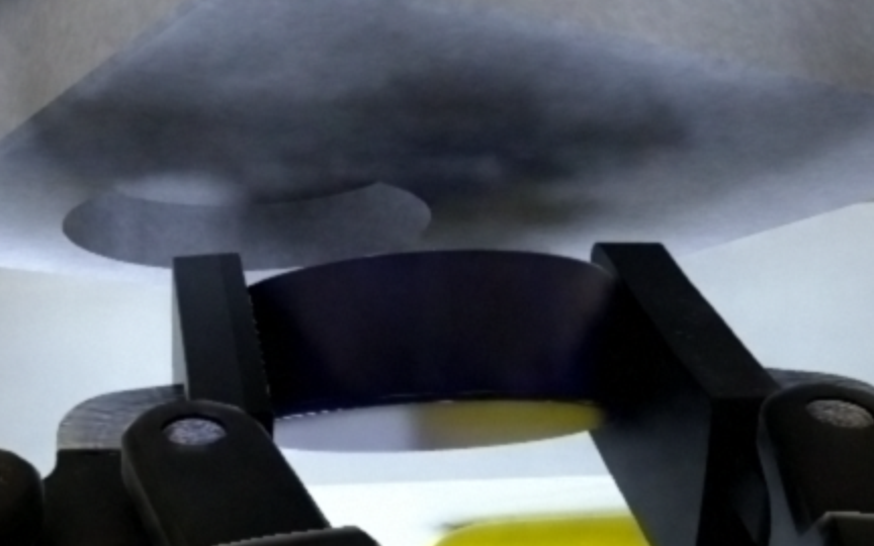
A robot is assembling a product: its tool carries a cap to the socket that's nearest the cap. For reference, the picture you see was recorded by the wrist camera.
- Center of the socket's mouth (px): (245, 226)
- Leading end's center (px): (417, 296)
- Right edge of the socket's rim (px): (430, 218)
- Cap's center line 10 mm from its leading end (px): (424, 389)
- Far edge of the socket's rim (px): (255, 270)
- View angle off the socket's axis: 74°
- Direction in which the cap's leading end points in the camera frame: [-0.03, -0.96, 0.27]
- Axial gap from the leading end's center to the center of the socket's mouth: 10 mm
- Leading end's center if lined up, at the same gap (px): (247, 311)
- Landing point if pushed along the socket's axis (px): (412, 208)
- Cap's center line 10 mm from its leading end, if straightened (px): (423, 389)

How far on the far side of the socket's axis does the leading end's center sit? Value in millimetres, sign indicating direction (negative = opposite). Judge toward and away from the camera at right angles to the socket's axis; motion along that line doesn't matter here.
-4

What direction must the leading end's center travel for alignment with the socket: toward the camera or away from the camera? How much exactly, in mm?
Away, 4 mm

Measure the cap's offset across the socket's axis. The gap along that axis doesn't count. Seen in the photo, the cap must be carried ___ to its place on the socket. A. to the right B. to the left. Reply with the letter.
B

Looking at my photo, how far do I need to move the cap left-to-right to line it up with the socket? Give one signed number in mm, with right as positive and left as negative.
-18 mm

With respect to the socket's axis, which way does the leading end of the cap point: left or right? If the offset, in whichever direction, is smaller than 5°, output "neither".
neither

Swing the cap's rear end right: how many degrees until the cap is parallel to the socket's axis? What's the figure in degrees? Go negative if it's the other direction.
-1
